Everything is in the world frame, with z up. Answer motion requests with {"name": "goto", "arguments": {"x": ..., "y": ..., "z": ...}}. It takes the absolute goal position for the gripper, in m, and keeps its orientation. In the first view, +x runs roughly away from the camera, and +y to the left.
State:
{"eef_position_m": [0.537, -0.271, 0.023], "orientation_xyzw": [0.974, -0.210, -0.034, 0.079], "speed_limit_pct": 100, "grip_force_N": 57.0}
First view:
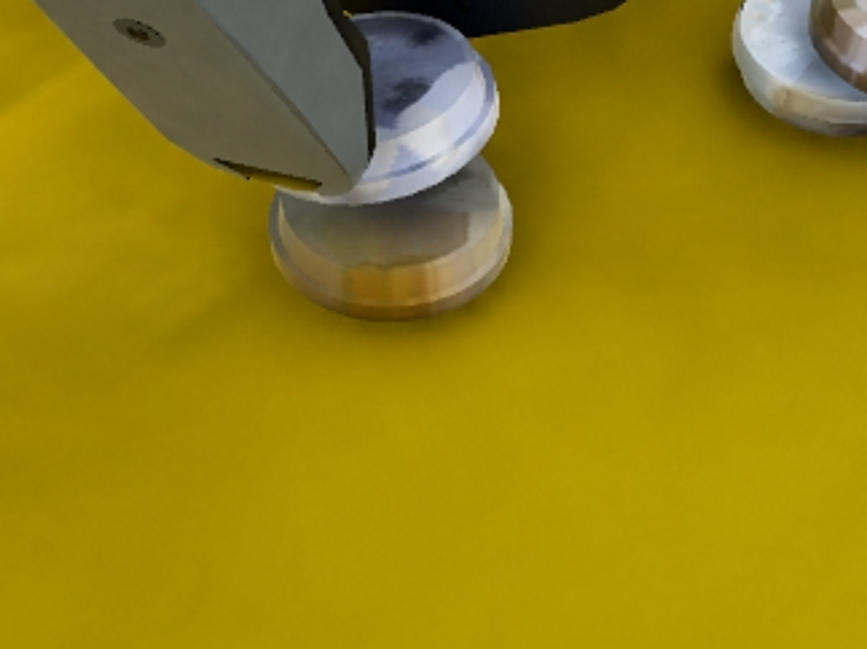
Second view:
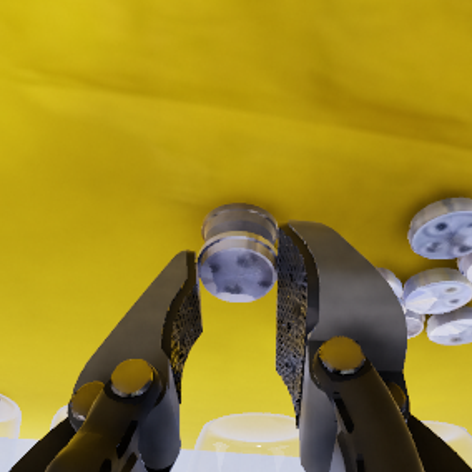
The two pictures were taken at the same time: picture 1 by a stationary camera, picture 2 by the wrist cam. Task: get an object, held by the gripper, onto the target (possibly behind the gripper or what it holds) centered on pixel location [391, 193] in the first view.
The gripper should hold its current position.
{"name": "goto", "arguments": {"x": 0.537, "y": -0.271, "z": 0.023}}
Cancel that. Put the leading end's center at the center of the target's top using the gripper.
{"name": "goto", "arguments": {"x": 0.536, "y": -0.273, "z": 0.014}}
